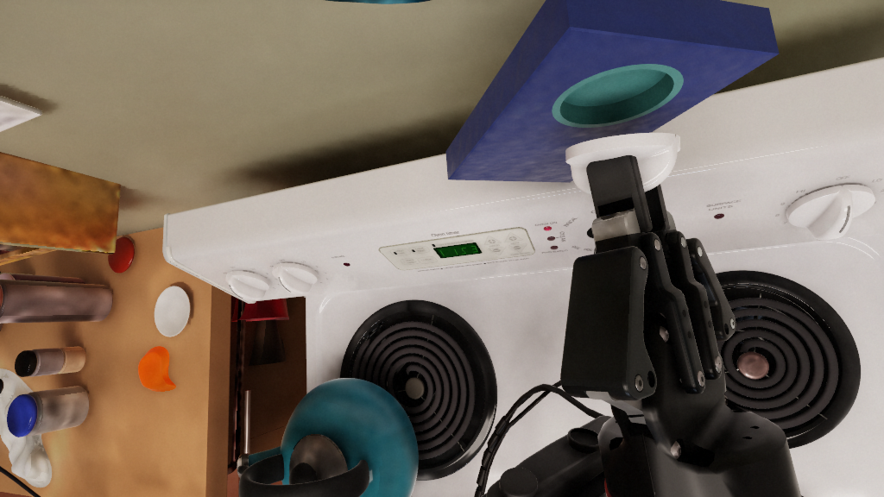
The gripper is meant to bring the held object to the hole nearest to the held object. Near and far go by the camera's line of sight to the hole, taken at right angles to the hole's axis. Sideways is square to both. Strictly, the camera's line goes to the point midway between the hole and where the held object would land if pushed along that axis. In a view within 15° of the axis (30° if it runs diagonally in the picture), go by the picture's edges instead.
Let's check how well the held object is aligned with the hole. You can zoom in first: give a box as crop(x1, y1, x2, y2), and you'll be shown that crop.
crop(480, 40, 670, 230)
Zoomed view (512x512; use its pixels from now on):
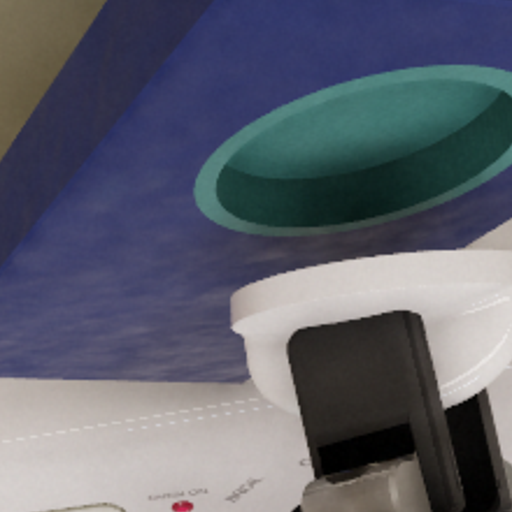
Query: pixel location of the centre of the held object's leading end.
(377, 284)
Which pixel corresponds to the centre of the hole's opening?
(362, 162)
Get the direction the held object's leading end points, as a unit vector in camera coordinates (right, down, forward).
[-0.05, -1.00, -0.03]
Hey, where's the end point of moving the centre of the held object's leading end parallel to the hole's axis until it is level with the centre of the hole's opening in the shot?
(359, 162)
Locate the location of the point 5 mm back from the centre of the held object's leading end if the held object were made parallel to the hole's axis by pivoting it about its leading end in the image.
(381, 310)
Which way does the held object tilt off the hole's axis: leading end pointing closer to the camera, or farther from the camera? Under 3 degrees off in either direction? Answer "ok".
Closer
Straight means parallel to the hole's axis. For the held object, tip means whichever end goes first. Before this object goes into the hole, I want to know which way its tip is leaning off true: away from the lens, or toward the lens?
Toward the lens
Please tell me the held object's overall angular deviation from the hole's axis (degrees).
11 degrees
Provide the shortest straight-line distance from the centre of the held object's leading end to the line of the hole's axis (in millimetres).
0.6 mm
